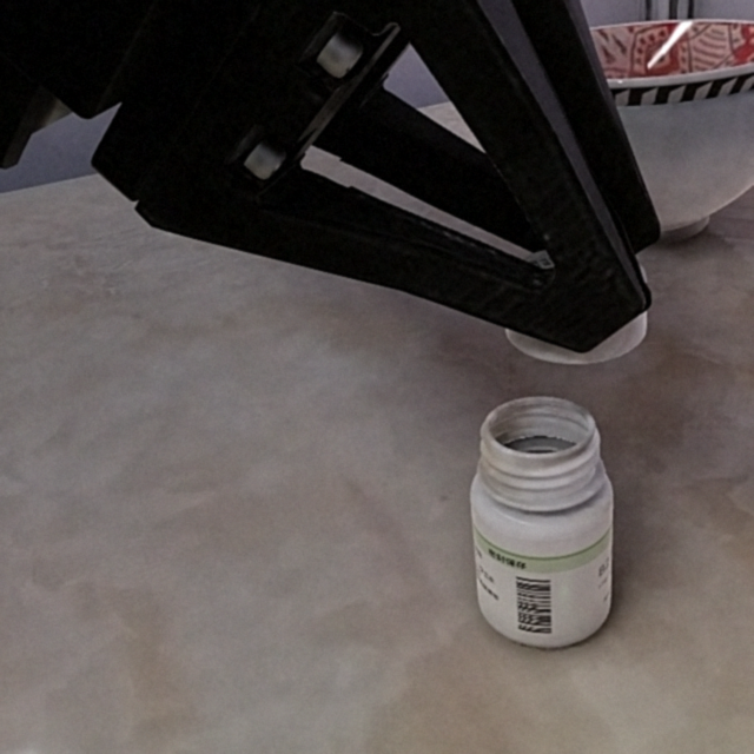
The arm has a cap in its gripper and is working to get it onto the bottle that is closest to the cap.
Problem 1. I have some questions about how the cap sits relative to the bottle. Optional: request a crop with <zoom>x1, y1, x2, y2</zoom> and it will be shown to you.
<zoom>414, 180, 754, 520</zoom>
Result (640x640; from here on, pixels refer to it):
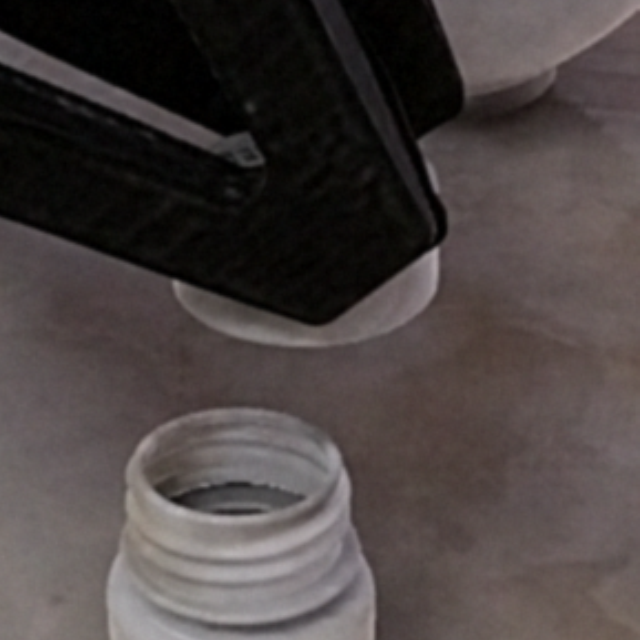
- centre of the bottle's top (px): (234, 461)
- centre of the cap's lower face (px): (302, 277)
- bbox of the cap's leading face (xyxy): [173, 215, 437, 347]
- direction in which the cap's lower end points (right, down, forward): [0.12, 0.83, 0.54]
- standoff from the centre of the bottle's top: 18.6 mm
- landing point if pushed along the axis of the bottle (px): (303, 432)

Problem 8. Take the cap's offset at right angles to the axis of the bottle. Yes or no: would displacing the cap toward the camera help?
Yes

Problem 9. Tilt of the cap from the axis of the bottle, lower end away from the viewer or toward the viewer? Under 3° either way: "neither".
away

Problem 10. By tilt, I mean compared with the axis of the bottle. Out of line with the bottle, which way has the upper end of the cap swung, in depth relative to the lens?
Toward the lens

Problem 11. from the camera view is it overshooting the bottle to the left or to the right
to the right

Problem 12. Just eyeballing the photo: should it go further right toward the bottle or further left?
It should go further left.
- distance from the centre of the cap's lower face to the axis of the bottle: 9.1 mm
